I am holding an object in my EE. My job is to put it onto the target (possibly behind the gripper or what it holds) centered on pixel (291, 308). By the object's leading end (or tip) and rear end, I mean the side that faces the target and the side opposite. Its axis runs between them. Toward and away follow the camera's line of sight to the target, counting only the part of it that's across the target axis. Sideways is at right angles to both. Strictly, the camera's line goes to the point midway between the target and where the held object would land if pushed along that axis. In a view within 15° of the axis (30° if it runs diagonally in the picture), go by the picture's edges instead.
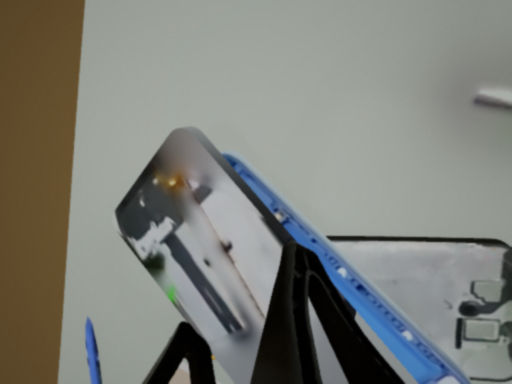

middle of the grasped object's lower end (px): (249, 296)
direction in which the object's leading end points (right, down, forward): [0.42, -0.28, 0.87]
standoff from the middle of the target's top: 29.8 mm
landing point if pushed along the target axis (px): (268, 270)
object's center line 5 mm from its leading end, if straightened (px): (245, 301)

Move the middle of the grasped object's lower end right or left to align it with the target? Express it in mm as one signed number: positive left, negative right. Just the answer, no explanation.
-20.3

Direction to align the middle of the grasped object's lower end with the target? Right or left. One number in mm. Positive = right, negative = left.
20.3

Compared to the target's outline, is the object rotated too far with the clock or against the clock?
with

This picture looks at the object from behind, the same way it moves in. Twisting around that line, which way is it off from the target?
Clockwise.

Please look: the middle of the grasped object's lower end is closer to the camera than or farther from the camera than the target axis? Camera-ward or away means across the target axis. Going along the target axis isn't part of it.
closer

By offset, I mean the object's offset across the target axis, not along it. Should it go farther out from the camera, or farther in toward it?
Farther out from the camera, 11.2 mm.

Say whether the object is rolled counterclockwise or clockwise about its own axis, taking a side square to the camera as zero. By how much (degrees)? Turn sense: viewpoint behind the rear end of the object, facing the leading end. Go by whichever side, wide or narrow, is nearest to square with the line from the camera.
13° clockwise

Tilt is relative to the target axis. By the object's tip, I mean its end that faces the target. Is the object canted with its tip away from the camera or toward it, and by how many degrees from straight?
Tip toward the camera, 9°

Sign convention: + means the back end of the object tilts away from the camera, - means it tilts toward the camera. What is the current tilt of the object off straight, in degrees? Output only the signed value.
+9

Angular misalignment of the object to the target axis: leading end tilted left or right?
right

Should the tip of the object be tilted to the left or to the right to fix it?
The tip should be tilted to the left.
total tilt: 9°
